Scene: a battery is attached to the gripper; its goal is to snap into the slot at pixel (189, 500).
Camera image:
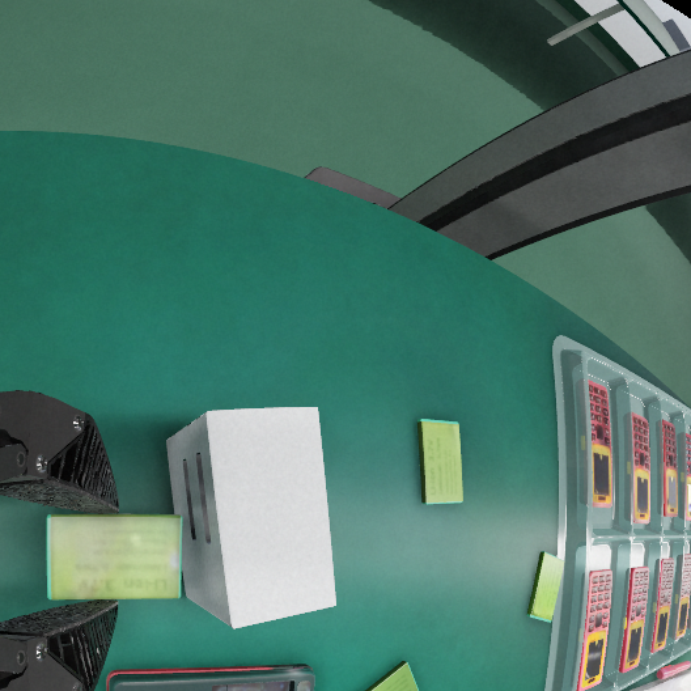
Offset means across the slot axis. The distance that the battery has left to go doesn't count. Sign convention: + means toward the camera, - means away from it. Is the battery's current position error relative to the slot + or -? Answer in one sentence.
The error is +.
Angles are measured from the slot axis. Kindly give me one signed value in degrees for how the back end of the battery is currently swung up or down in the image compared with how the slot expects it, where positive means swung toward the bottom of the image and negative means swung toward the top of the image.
-9.8°
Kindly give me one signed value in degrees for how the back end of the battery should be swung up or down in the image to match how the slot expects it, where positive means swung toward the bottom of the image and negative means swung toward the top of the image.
+9.8°
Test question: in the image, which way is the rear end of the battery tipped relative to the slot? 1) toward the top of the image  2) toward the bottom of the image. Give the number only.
1
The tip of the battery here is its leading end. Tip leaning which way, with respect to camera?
Toward the camera.
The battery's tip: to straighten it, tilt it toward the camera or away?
Away, by 6.8°.
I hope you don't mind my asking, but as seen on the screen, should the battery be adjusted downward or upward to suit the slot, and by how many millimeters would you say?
Upward, 23.6 mm
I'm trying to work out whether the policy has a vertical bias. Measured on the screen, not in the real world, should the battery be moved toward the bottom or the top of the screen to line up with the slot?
Top
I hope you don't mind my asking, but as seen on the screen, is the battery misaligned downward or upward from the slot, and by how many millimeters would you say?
Downward, 23.6 mm
